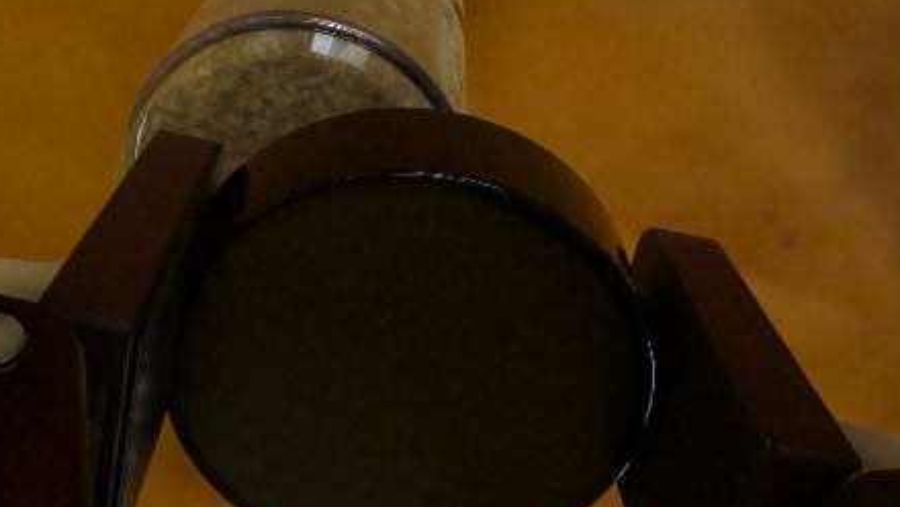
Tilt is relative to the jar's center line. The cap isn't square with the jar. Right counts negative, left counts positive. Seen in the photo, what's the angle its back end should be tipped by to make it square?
3°

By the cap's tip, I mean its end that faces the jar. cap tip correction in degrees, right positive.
3

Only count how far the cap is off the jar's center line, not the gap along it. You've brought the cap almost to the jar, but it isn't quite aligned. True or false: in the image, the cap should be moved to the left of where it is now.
True
